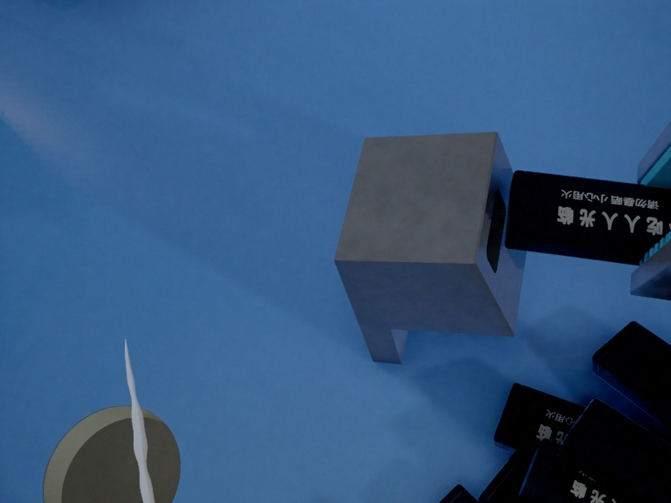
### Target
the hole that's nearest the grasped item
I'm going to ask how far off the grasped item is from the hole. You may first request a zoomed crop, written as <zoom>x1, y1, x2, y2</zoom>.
<zoom>431, 100, 671, 340</zoom>
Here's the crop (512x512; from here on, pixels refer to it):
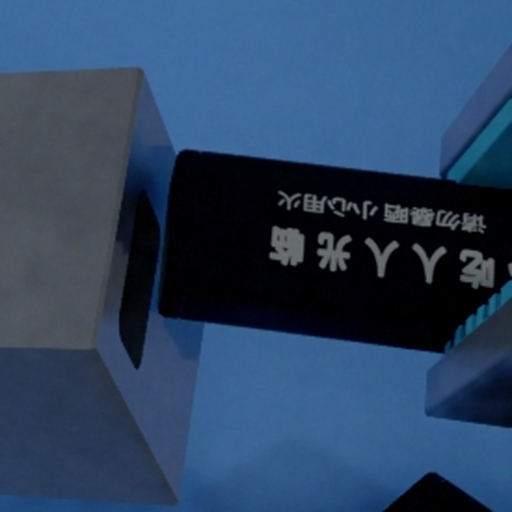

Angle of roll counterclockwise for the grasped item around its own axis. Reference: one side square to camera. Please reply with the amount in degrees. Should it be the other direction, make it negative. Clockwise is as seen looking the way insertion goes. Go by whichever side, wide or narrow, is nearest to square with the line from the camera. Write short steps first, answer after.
Across its leading end, its midline runs from (159, 303) to (174, 162)
Square to the camera, that would run from (155, 312) to (178, 150)
So it's rolled about 30° clockwise
Final answer: -30

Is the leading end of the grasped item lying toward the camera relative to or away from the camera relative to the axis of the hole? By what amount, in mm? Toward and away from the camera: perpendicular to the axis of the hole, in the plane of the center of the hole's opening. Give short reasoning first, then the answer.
Leading end at (166, 231), hole at (140, 279)
Gap along the axis ≈ 2.8 mm
Pushed straight in, it lands at (144, 231)
Its miss has a component of 4.0 px away from the camera
Scale that way ≈ 2.15 px/mm
Offset = 4.0 / 2.15 = 1.9 mm
Final answer: Away, 1.9 mm

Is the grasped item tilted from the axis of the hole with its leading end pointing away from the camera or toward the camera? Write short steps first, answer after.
If it were straight, the grasped item would be seen about 75° from end-on
It's seen about 93° from end-on
Its back end leans 93 - 75 = 18° away from the camera, so its leading end points toward the camera
Final answer: Toward
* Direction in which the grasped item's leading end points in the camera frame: [-0.98, -0.13, 0.14]
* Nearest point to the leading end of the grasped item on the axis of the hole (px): (162, 279)
